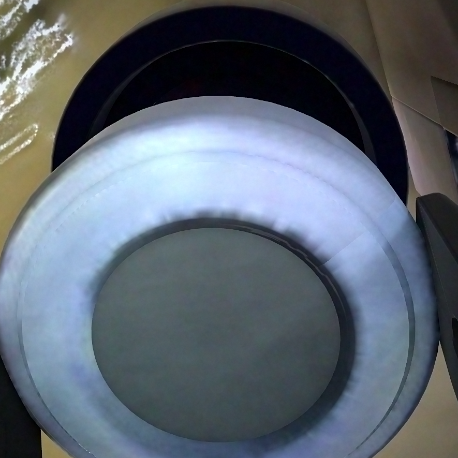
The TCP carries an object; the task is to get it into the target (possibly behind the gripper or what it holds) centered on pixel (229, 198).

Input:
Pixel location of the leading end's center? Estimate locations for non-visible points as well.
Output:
[221, 293]
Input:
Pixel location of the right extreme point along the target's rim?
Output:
[377, 214]
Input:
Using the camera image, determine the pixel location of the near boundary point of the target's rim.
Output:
[245, 41]
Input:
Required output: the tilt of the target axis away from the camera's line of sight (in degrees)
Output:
17°
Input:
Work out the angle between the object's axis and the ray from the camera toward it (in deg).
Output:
28°
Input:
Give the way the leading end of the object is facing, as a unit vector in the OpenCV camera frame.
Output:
[0.02, -0.38, 0.92]
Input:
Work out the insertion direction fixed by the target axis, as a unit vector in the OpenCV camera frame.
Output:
[0.01, -0.36, 0.93]
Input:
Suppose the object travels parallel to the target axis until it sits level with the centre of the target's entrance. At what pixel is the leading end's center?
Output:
[228, 219]
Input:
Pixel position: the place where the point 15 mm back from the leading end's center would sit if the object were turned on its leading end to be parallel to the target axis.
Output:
[216, 344]
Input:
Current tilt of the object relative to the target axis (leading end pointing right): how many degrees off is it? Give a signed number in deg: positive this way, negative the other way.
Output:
1
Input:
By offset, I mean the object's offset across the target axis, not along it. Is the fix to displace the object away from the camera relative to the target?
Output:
No
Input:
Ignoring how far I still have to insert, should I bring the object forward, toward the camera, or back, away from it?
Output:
I should bring it forward.
